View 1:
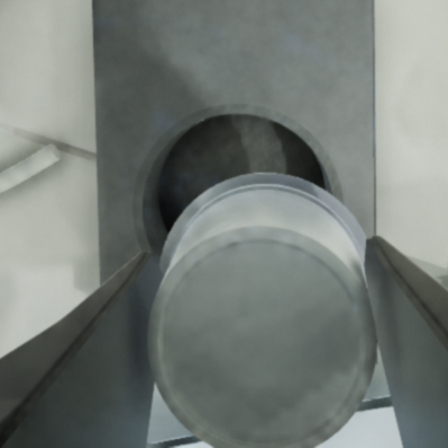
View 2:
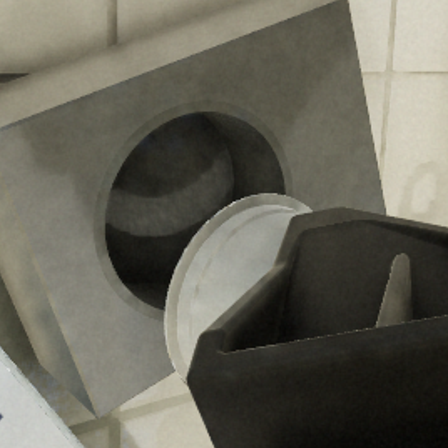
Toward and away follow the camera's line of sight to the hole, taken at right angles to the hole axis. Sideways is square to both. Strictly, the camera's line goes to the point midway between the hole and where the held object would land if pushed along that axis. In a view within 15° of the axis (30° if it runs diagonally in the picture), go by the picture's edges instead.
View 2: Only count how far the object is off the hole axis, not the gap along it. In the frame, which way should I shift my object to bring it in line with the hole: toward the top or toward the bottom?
top

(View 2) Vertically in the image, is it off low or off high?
Low

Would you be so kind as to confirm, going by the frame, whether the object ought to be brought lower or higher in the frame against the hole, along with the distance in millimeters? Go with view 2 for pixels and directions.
Higher, 13.5 mm

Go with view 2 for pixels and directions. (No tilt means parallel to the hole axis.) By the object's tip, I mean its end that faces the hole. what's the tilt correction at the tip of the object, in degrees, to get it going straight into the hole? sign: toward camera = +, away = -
-2°

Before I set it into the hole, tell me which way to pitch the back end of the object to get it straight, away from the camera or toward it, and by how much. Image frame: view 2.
Toward the camera by 2°

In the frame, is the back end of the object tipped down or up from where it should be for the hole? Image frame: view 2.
up

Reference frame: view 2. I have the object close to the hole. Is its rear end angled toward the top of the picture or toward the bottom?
Top

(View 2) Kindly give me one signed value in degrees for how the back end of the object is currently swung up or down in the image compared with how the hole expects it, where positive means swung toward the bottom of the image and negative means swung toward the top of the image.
-4°
